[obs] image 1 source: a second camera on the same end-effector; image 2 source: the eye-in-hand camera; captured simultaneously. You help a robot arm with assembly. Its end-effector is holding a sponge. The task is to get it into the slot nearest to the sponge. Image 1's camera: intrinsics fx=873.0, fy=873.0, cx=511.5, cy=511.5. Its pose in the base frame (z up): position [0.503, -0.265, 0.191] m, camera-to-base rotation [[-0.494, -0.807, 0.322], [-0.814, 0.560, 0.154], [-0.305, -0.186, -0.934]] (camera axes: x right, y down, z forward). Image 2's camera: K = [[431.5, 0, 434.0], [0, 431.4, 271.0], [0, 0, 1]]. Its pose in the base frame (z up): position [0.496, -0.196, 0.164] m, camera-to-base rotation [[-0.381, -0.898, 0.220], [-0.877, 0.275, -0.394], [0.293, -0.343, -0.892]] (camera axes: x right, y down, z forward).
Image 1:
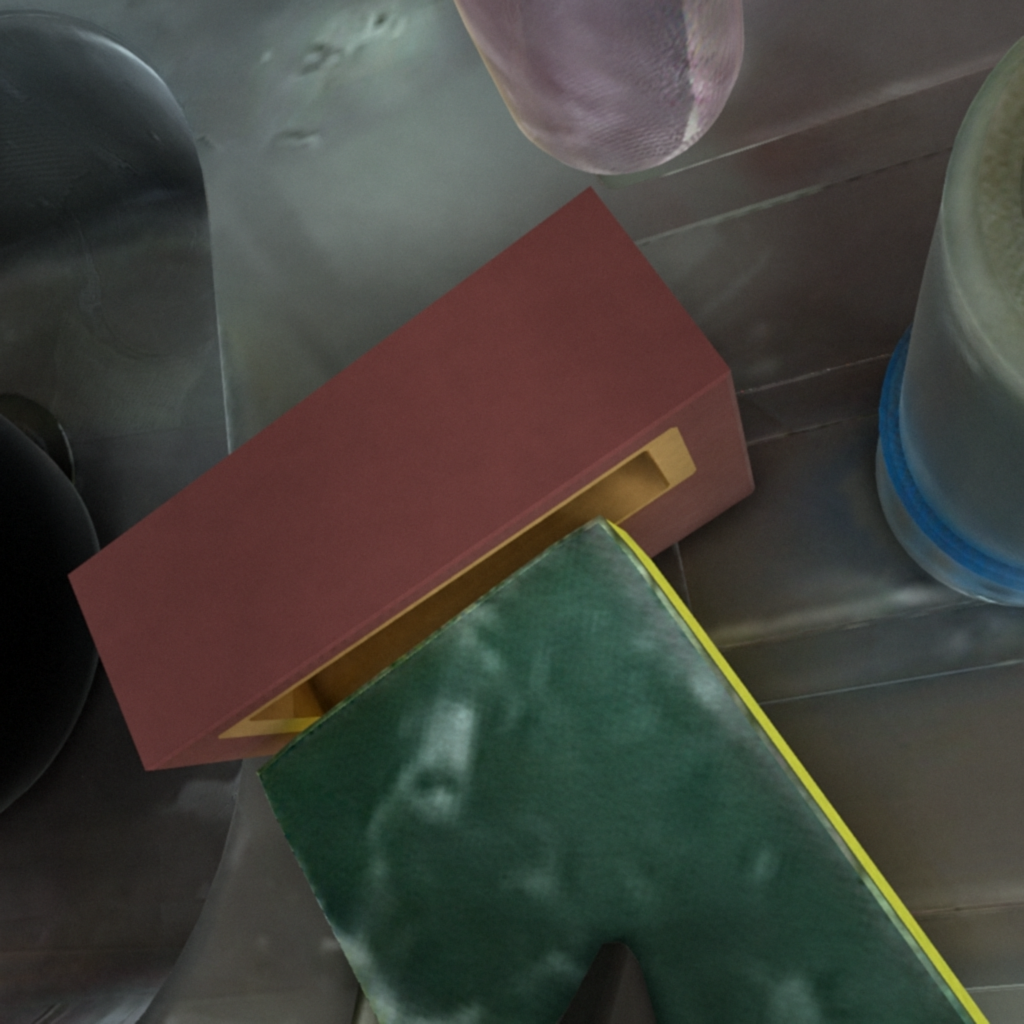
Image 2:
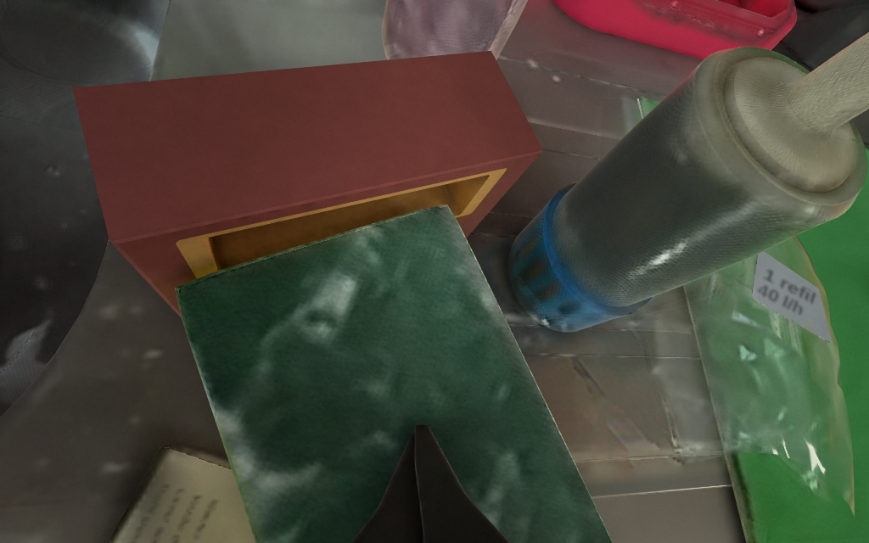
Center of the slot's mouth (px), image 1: (467, 598)
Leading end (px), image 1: (443, 643)
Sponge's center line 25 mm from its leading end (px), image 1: (519, 768)
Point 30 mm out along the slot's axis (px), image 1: (560, 761)
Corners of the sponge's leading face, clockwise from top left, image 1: (249, 766), (594, 508), (624, 529), (323, 750)
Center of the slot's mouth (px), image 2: (359, 224)
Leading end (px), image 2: (324, 251)
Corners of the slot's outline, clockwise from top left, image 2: (202, 238), (491, 173), (460, 214), (220, 277)
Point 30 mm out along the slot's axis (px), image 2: (399, 324)
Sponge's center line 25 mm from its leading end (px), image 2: (356, 332)
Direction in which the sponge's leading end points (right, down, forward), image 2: [-0.41, -0.90, 0.18]
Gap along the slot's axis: 0.2 cm
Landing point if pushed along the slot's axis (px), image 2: (322, 246)
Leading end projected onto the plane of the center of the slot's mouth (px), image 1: (438, 634)
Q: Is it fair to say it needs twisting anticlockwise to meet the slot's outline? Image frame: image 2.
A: No
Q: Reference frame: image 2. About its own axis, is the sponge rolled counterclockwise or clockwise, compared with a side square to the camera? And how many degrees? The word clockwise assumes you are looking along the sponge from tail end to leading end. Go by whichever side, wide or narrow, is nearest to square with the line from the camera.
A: Clockwise, 10°
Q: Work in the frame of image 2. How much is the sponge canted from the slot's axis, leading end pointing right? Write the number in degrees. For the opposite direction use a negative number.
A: -2
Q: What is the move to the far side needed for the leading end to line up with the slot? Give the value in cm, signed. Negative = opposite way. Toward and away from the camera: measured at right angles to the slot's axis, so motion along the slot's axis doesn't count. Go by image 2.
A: -0.6
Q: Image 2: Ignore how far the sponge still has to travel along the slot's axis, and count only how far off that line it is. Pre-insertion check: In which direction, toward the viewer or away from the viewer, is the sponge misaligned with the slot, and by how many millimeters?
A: Away from the viewer, 6 mm
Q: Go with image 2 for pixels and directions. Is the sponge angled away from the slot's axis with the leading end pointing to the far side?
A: No
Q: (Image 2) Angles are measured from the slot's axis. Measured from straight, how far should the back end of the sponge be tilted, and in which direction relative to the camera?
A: 2°, toward the camera
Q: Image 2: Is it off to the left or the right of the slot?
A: left
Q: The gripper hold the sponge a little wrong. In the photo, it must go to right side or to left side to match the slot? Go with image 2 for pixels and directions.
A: Right side
